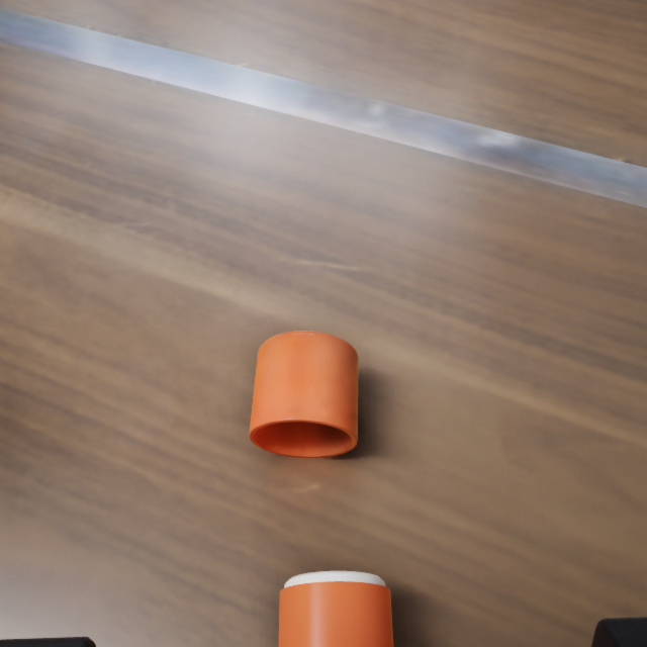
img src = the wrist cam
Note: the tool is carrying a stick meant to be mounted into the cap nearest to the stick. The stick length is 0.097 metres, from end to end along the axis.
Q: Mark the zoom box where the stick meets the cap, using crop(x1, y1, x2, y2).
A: crop(190, 337, 500, 647)
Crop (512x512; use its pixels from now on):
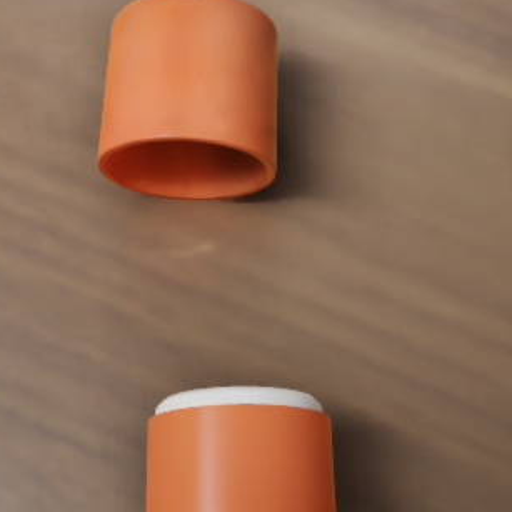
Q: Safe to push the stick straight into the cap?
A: Not yet. Tilt the stick's back end 3 degrees left, pivoting on its leading end. Shift the stick 9.1 mm left and 1.1 mm away from the camera. Then guide it straight in.
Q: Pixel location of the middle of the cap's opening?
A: [186, 171]
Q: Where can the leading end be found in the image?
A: [238, 402]
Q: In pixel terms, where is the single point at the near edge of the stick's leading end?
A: [241, 384]
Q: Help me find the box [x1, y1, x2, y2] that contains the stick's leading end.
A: [156, 384, 321, 417]
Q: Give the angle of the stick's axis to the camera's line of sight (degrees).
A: 79 degrees
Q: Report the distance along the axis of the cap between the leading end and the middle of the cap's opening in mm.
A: 33.2 mm
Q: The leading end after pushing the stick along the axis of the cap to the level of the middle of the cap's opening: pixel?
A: [246, 171]
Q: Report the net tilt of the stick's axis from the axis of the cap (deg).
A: 3 degrees
